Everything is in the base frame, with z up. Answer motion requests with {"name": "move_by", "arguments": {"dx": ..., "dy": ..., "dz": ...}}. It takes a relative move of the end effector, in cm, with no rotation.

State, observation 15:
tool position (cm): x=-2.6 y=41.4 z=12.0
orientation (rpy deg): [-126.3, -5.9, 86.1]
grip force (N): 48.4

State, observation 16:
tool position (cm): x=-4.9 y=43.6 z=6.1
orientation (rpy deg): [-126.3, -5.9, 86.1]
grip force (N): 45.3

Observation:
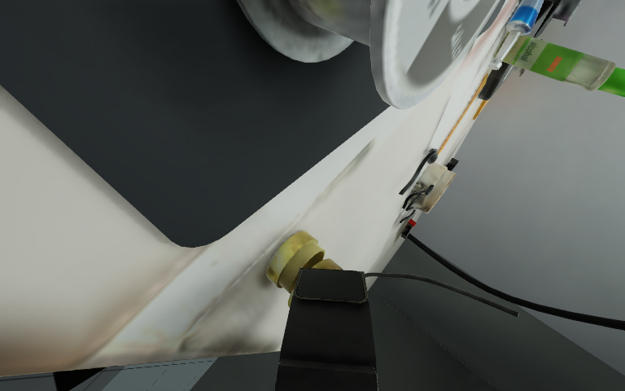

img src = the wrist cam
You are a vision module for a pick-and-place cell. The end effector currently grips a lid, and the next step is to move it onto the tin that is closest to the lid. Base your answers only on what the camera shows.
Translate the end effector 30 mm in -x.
{"name": "move_by", "arguments": {"dx": -3.0, "dy": 0.0, "dz": 0.0}}
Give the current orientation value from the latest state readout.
[-126.3, -5.9, 86.1]
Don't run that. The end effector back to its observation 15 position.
{"name": "move_by", "arguments": {"dx": 2.3, "dy": -2.2, "dz": 5.9}}
